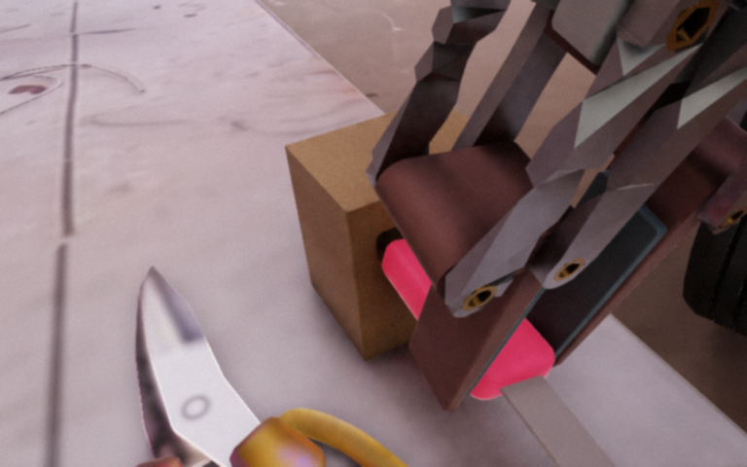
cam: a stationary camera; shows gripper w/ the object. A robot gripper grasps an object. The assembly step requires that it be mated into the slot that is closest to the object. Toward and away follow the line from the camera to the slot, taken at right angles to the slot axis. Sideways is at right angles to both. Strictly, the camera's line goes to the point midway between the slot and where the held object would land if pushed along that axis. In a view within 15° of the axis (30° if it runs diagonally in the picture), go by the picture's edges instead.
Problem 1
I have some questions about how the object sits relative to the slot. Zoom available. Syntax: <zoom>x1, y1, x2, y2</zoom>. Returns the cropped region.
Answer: <zoom>250, 127, 590, 467</zoom>
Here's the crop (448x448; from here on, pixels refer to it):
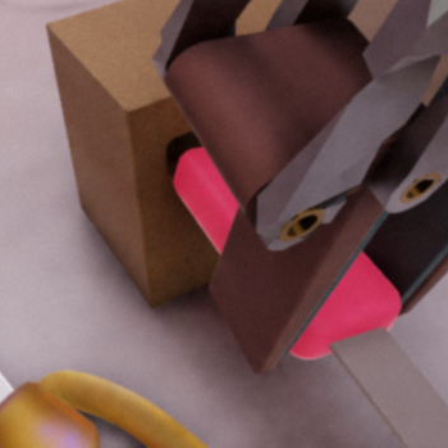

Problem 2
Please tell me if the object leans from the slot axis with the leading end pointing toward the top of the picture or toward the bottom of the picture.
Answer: Up

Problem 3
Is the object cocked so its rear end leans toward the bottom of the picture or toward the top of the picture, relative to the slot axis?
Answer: Down

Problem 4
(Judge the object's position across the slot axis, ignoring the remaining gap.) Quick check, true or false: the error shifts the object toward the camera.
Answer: False

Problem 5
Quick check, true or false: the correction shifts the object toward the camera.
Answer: True

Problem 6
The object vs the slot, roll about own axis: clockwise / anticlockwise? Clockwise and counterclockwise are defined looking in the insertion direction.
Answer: Clockwise

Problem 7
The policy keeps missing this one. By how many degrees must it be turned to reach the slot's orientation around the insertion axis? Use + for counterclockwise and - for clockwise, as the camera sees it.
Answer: 15.3°

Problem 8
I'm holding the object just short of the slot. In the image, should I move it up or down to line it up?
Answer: up

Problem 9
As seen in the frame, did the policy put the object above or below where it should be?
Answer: Below

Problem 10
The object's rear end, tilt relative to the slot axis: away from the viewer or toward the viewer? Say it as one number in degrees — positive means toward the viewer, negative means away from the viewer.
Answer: -3.9

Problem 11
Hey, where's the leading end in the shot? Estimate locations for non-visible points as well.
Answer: (215, 157)

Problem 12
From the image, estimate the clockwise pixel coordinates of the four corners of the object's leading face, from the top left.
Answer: (178, 147), (259, 136), (248, 167), (169, 179)

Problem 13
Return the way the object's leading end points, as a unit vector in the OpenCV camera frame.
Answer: [-0.44, -0.60, 0.67]

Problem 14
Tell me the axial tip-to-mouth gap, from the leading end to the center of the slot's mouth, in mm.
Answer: 1.4 mm

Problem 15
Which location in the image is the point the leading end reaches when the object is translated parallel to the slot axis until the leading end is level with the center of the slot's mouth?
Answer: (212, 154)

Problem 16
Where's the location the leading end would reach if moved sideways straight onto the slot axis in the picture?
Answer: (219, 144)
